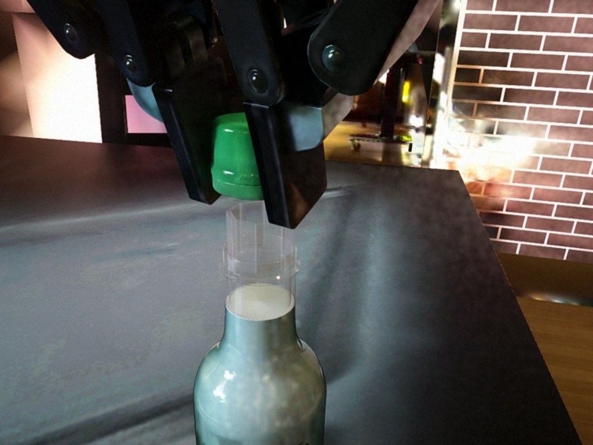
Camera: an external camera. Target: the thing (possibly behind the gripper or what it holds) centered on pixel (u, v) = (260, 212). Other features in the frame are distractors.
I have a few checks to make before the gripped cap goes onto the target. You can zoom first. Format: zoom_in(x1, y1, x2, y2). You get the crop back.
zoom_in(190, 130, 340, 280)
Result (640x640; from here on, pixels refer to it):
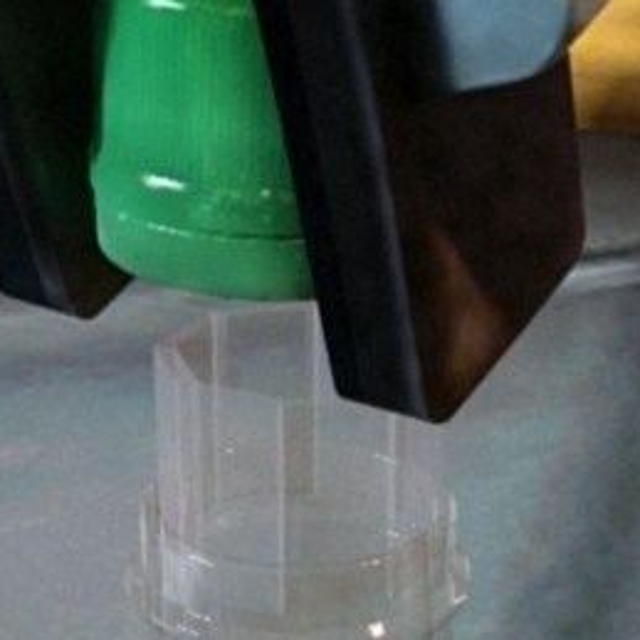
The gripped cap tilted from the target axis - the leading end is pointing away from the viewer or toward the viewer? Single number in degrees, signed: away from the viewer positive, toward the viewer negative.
0
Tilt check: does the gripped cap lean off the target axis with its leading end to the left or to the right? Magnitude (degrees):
left, 1°
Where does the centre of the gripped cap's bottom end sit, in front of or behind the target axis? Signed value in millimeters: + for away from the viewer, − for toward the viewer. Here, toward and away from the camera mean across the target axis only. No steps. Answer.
-1.6
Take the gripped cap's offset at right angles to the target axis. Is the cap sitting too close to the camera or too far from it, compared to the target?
Too close
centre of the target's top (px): (299, 351)
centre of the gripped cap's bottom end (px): (282, 241)
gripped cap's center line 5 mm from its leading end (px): (283, 171)
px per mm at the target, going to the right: 14.0
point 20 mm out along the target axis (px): (299, 76)
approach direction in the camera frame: [-0.03, 0.92, 0.38]
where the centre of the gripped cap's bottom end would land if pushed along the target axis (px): (283, 359)
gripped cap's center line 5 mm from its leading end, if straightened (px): (282, 171)
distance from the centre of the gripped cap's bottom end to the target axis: 2.0 mm
